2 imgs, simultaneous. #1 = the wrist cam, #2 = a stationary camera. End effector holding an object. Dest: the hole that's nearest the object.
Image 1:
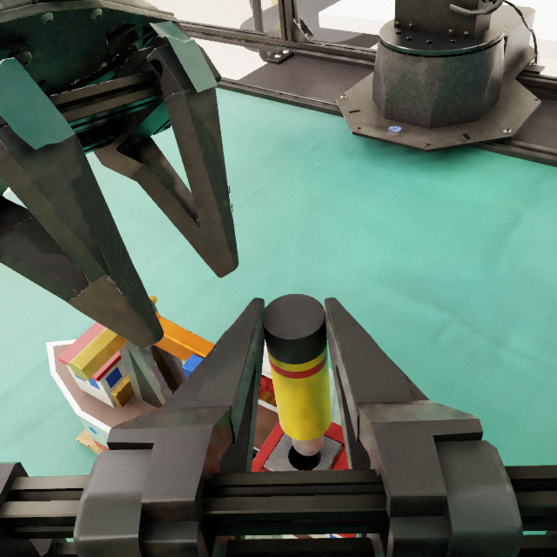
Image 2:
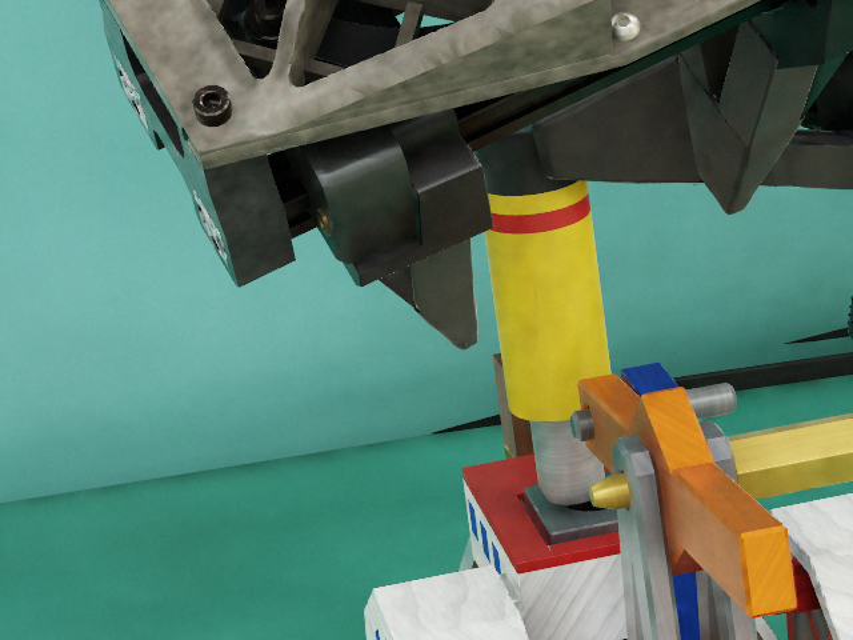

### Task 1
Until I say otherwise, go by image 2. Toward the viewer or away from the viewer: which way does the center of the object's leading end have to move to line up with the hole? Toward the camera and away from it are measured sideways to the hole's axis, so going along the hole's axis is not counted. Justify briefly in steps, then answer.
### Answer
Image 2: leading end at (573, 493), hole at (594, 496)
Image 1: leading end at (308, 444), hole at (304, 455)
Let g be the gap along the axis, d the offset away from image 2's camera, and s the offset to the right in image 2
s ≈ -4.4 mm
In image 2 it looks 1.2 mm out along the axis: 0.91 g + 0.4 d = 1.2
In image 1 it looks 4.4 mm out along the axis: 0.48 g - 0.65 d - 0.58 s = 4.4
Solving: g = 1.9 mm, d = -1.4 mm
=> away
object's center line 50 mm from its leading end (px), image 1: (300, 374)
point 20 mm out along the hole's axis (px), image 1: (301, 431)
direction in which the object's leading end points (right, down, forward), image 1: [0.10, 0.74, 0.66]
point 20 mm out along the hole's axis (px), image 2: (585, 409)
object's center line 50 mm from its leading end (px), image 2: (544, 270)
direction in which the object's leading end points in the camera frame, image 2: [0.14, 0.93, 0.34]
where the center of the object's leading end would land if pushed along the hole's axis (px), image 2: (574, 501)
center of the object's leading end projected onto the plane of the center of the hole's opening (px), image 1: (308, 446)

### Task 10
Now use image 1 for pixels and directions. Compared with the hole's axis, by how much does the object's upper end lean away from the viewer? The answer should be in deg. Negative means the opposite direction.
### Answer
1
